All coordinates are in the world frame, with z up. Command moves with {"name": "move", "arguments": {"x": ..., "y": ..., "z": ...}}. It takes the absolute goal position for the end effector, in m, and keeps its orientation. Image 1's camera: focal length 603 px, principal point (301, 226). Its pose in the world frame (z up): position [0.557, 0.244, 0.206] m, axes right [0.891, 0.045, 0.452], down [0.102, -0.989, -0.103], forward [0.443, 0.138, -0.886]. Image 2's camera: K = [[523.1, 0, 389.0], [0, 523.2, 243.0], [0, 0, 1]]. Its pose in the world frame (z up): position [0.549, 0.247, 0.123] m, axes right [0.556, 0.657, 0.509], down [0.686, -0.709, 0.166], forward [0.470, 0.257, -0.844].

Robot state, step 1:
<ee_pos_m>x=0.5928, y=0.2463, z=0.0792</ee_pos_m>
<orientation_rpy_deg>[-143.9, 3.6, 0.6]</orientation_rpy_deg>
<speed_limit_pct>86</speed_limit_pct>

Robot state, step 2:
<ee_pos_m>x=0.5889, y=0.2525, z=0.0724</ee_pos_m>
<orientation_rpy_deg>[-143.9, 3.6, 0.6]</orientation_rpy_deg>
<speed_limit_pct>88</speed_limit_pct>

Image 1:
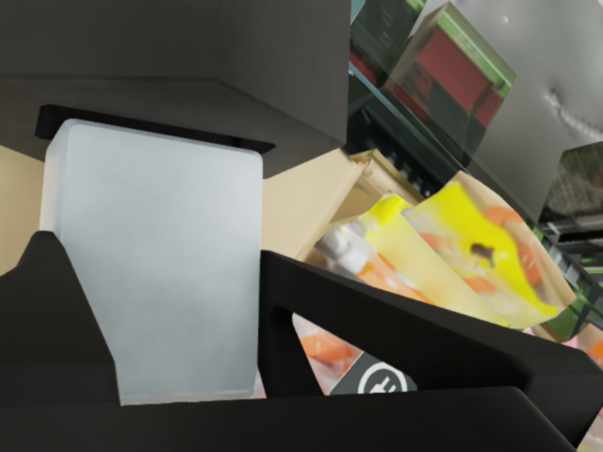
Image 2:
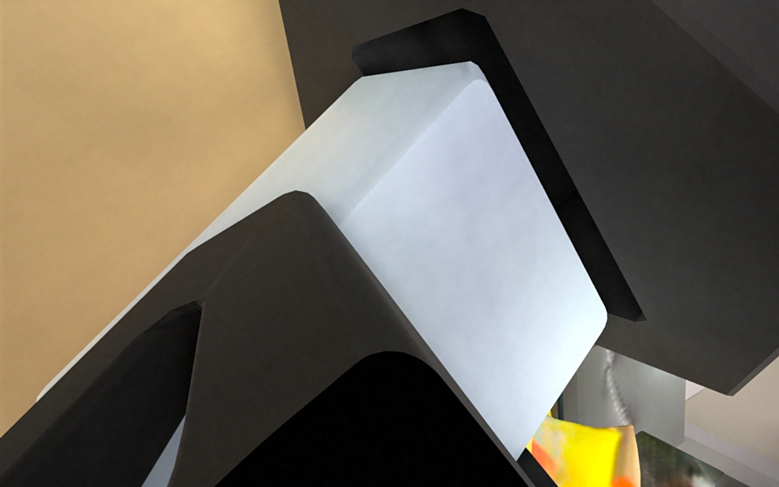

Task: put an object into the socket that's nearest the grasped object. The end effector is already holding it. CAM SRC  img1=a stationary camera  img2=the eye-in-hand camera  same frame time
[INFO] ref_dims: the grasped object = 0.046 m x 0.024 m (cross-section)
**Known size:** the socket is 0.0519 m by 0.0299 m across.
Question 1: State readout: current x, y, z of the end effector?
x=0.5889, y=0.2525, z=0.0724
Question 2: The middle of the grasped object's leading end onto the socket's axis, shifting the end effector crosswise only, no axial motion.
{"name": "move", "arguments": {"x": 0.5885, "y": 0.2525, "z": 0.0719}}
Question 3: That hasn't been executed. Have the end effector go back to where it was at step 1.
{"name": "move", "arguments": {"x": 0.5928, "y": 0.2463, "z": 0.0792}}
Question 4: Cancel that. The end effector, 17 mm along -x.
{"name": "move", "arguments": {"x": 0.5719, "y": 0.2525, "z": 0.0724}}
